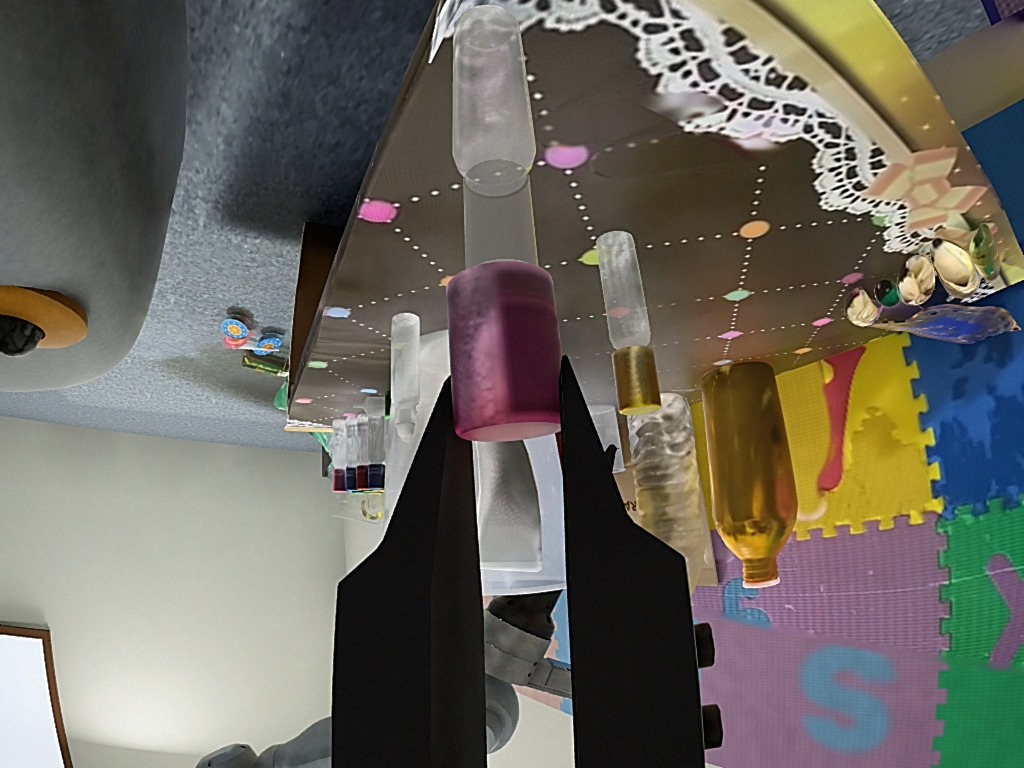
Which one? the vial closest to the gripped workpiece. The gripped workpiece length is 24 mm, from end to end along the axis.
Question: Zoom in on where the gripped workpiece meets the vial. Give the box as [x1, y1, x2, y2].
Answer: [280, 210, 600, 530]
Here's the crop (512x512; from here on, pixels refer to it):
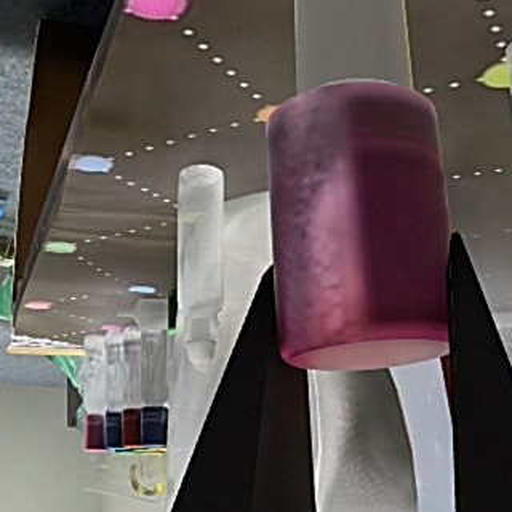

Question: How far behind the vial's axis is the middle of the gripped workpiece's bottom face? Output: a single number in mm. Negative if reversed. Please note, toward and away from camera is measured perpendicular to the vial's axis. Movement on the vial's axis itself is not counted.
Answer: -5

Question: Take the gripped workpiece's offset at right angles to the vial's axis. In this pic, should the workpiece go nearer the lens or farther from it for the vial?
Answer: Farther

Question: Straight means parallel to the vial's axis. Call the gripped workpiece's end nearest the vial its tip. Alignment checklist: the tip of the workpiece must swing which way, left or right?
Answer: right

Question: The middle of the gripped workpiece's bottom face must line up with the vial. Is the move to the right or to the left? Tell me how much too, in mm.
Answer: right, 1 mm

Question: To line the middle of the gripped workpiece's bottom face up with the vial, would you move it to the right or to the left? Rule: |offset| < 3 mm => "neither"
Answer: neither

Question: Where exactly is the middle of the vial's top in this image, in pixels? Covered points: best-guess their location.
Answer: (355, 106)

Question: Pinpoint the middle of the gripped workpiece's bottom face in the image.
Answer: (351, 121)

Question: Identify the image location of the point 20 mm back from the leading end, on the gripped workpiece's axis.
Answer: (369, 319)

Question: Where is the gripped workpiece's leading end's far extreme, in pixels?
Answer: (353, 156)

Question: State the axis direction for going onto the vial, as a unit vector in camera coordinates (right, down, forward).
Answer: [-0.06, -0.96, 0.27]

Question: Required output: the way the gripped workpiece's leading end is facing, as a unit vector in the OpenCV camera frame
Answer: [-0.09, -0.96, 0.27]

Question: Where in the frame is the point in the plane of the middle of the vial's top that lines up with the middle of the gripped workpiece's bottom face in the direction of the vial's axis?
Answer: (348, 82)
